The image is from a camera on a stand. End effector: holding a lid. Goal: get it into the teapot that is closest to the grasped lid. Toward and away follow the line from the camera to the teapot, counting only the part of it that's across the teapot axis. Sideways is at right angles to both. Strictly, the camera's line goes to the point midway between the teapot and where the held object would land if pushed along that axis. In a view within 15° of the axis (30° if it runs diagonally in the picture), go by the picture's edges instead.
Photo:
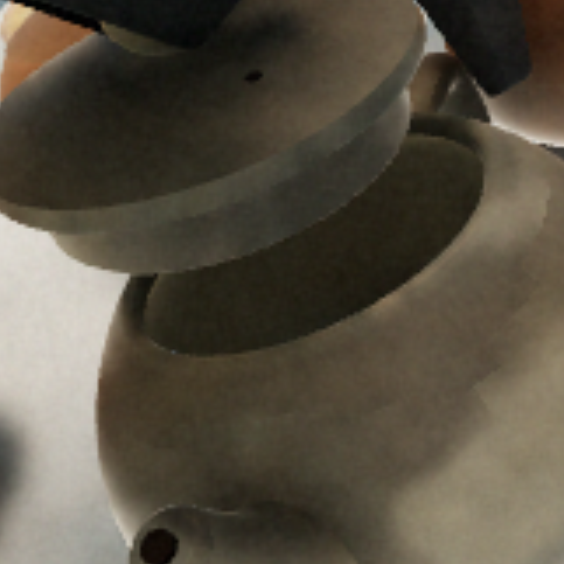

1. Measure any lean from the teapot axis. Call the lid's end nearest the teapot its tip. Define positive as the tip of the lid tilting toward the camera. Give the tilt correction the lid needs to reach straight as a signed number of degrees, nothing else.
4

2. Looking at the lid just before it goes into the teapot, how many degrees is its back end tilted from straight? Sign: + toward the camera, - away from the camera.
+4°

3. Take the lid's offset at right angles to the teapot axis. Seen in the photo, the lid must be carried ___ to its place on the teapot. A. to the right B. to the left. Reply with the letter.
A

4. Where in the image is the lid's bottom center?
[230, 159]

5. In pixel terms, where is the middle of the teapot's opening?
[307, 227]

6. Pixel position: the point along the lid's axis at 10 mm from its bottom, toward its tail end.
[196, 81]

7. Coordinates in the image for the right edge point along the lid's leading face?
[403, 88]

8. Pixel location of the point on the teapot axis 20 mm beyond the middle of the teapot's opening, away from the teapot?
[229, 79]

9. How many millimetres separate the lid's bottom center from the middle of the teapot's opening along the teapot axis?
11.4 mm

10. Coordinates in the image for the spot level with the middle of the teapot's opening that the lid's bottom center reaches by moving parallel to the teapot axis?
[274, 239]

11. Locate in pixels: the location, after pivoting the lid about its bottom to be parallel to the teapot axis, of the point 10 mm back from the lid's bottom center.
[188, 82]
